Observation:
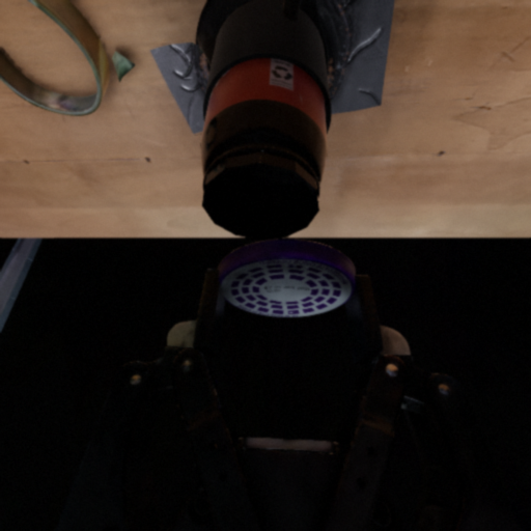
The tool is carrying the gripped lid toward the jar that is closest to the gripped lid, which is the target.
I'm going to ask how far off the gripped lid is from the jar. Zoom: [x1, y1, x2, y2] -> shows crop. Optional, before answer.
[120, 30, 440, 350]
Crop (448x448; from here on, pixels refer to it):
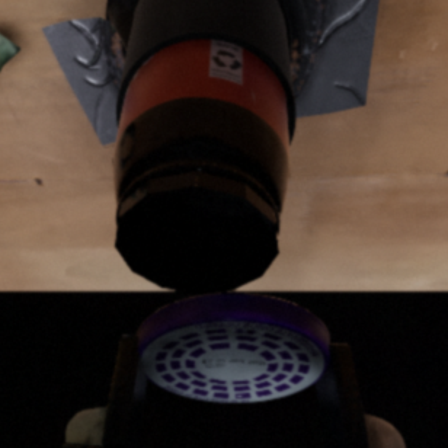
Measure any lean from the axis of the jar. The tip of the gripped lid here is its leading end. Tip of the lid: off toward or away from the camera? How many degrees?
Away, 3°
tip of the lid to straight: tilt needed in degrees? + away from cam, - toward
-3°
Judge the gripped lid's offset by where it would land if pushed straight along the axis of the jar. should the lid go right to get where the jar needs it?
no
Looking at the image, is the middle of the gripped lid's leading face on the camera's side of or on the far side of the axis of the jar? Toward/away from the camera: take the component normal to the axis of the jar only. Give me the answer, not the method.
Far side
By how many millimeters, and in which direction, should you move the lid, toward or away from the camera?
11.7 mm toward the camera
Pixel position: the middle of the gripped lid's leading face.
(231, 347)
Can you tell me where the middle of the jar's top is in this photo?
(196, 250)
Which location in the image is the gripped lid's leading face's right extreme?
(326, 351)
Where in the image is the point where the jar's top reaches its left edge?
(115, 247)
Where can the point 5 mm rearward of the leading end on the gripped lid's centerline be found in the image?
(231, 360)
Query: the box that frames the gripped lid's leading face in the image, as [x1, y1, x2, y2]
[136, 291, 329, 385]
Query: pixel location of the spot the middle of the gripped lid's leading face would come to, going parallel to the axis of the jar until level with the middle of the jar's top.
(232, 270)
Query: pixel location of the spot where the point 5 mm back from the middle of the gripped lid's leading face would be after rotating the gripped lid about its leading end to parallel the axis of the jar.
(231, 360)
